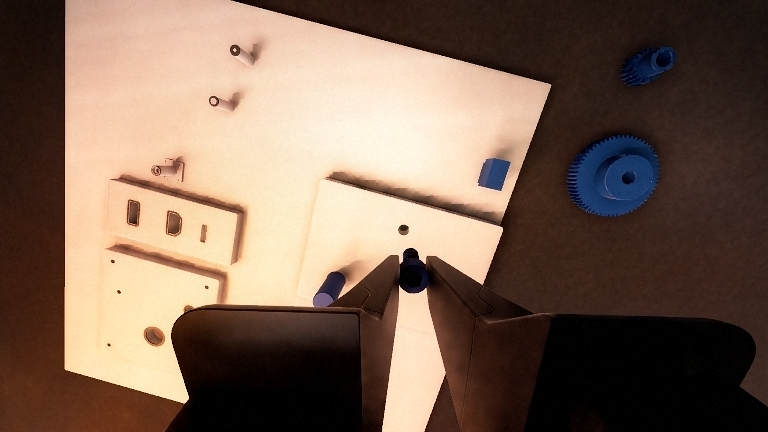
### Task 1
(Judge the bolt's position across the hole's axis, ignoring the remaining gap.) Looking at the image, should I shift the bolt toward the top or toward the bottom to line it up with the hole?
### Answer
Shift it toward the bottom of the image.
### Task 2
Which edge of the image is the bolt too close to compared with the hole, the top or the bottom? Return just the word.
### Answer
top
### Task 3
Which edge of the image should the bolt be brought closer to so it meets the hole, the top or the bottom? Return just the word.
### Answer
bottom
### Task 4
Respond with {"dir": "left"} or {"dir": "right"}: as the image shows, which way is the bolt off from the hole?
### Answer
{"dir": "right"}
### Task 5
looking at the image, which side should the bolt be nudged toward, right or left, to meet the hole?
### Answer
left
